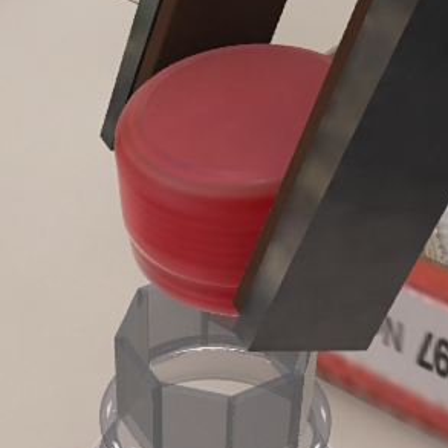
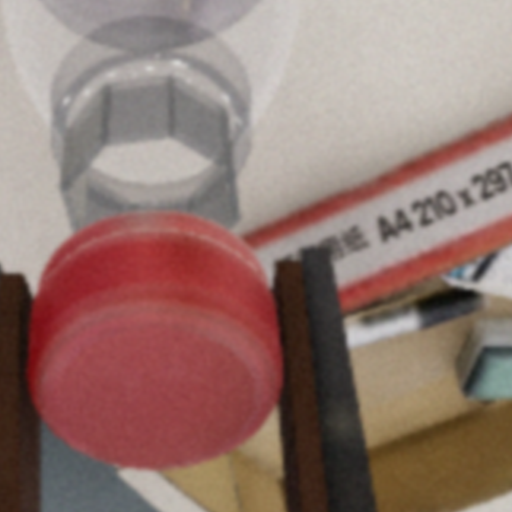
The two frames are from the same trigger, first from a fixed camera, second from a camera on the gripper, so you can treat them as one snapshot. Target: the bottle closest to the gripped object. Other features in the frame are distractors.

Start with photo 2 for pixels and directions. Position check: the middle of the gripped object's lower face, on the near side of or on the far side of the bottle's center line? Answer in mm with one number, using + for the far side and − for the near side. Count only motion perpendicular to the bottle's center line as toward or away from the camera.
5.0

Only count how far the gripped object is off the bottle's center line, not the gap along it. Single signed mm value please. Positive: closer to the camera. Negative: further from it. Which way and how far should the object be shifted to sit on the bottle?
5.0

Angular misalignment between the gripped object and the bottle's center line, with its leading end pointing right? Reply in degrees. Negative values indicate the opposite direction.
0

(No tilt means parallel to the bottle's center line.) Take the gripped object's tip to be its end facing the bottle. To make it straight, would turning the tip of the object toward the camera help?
Yes

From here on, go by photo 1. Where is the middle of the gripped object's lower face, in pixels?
(258, 229)

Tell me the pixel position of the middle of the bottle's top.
(218, 330)

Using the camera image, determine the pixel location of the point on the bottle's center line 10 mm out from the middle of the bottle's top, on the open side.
(220, 271)

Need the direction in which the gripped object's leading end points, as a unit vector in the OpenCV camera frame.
[0.09, 0.72, 0.69]

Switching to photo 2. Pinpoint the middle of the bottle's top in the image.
(151, 204)

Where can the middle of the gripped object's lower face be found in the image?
(153, 303)

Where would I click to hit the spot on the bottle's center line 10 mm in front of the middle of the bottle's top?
(151, 251)

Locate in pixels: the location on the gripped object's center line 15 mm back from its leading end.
(155, 382)

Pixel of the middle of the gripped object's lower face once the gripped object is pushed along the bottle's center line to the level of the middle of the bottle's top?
(152, 229)

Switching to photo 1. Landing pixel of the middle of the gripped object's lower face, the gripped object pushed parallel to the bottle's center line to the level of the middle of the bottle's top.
(253, 320)
